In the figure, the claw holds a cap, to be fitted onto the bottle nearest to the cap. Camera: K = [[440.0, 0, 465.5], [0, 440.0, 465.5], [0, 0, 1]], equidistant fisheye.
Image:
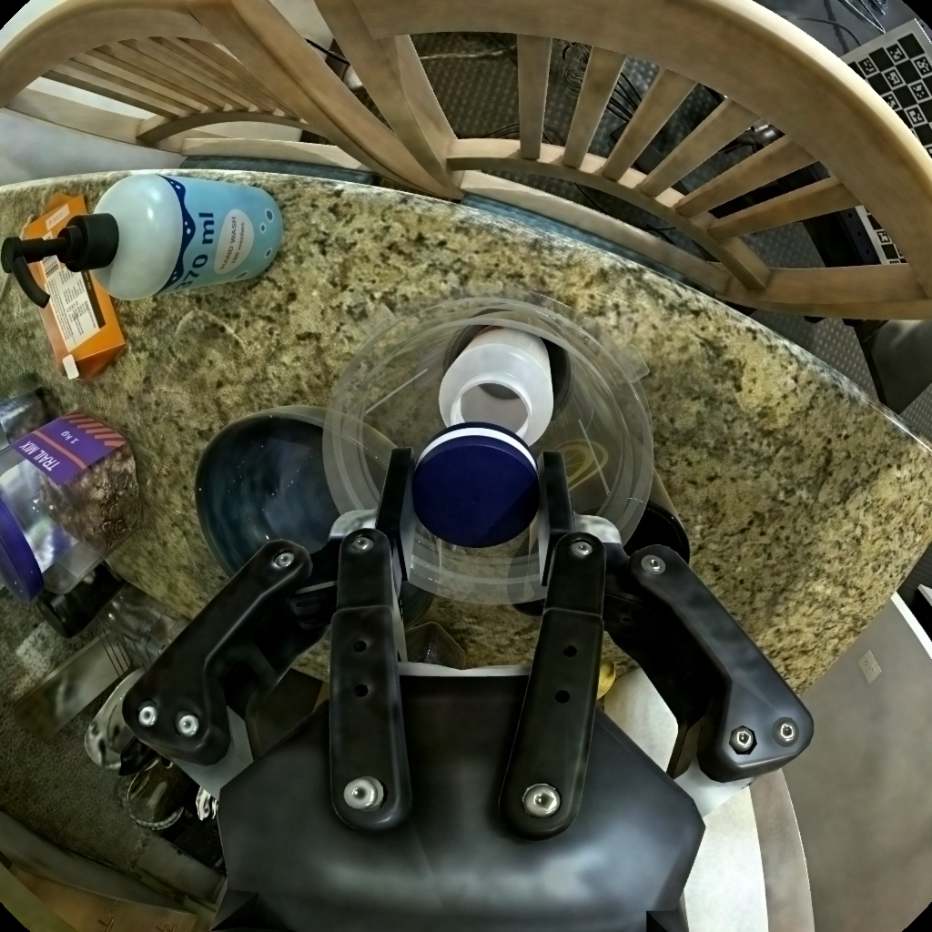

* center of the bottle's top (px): (490, 419)
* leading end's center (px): (476, 476)
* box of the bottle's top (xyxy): [450, 379, 531, 456]
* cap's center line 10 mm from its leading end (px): (475, 494)
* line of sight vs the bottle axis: 21°
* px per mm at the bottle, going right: 2.6
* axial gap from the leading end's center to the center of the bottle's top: 34.4 mm
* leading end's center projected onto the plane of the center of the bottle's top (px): (488, 436)
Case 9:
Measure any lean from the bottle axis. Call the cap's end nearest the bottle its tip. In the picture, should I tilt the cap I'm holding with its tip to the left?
No
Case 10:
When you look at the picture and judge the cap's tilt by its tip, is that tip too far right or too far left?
The tip is too far left.
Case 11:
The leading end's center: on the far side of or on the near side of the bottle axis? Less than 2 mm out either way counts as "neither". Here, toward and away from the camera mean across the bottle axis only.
far side
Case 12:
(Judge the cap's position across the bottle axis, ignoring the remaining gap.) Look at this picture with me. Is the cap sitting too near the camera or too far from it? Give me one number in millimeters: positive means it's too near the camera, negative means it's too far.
-7.4 mm
